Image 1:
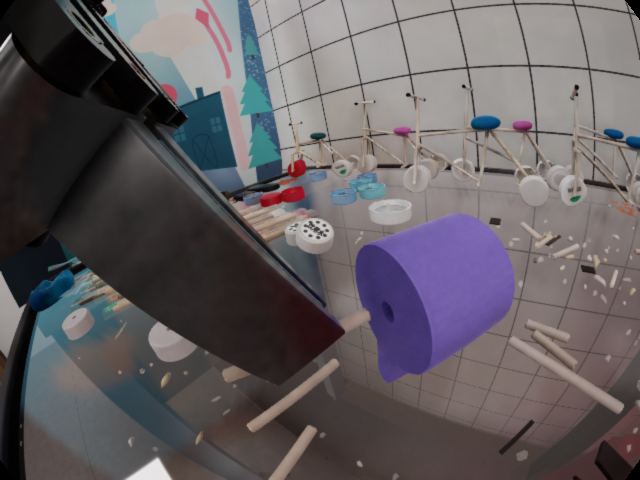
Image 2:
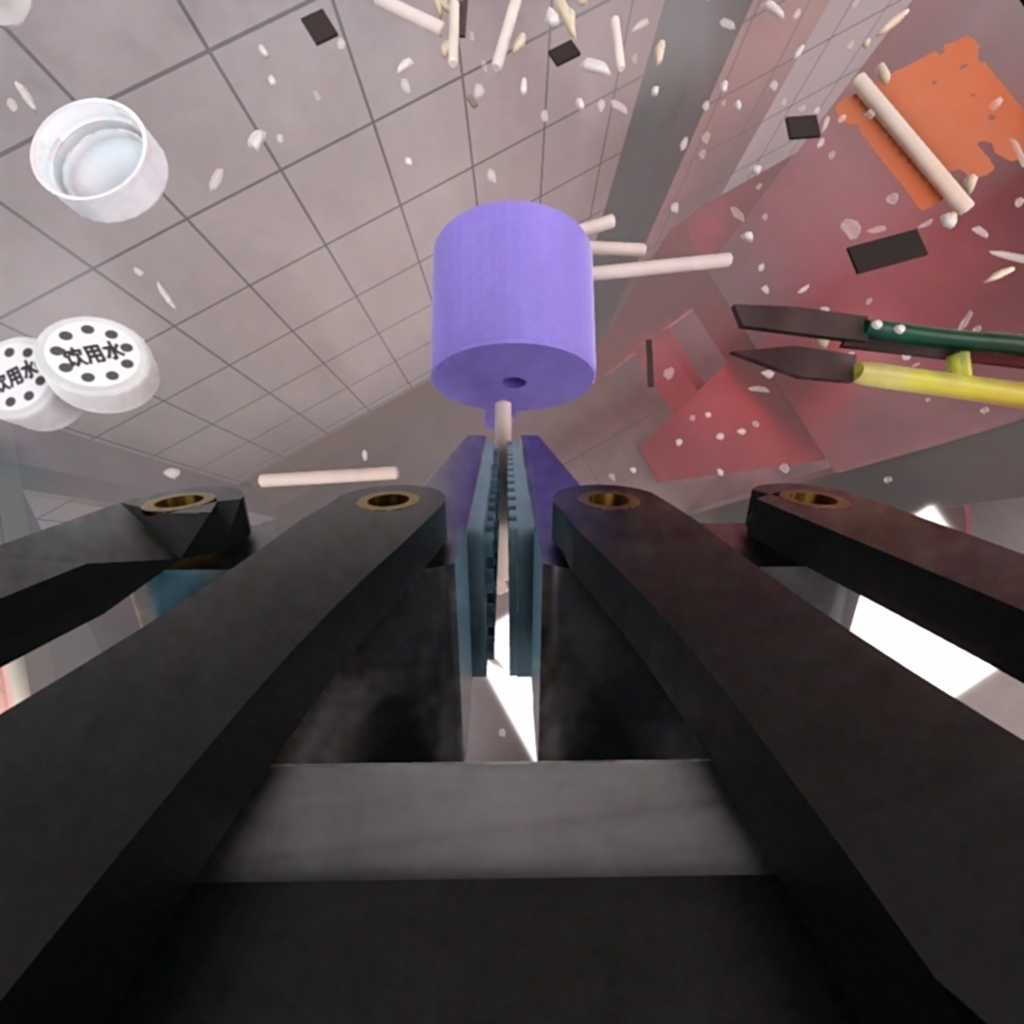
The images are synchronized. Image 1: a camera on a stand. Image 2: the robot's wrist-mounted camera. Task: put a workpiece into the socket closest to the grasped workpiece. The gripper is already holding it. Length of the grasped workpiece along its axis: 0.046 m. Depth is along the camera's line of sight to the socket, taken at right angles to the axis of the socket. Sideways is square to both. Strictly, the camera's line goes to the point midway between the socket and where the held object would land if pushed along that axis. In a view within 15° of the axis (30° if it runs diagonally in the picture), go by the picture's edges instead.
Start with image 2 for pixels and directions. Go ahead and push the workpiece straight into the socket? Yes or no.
No. Tilt the workpiece's tail end 5.5° towards the camera, pivoting on its leading end. Move the workpiece 3 mm right. Then push it straight in.
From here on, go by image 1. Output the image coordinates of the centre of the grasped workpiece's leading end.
[368, 313]
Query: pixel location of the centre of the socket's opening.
[387, 311]
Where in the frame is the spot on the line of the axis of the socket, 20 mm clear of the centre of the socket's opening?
[325, 338]
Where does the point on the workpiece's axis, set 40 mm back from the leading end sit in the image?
[243, 369]
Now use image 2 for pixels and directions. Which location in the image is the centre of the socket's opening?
[513, 382]
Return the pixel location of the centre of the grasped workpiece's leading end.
[503, 401]
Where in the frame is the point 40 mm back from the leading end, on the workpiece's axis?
[503, 556]
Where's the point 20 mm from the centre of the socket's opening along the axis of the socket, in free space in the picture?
[513, 457]
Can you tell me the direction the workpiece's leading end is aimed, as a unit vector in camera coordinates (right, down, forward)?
[-0.01, -1.00, 0.04]
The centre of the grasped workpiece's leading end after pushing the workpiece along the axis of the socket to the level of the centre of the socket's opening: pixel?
[503, 382]
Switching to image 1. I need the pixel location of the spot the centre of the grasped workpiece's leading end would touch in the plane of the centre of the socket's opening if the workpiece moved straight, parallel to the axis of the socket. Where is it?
[383, 307]
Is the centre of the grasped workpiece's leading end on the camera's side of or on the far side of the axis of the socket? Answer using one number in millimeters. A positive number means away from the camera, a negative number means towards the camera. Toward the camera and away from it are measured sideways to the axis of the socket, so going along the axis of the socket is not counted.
2
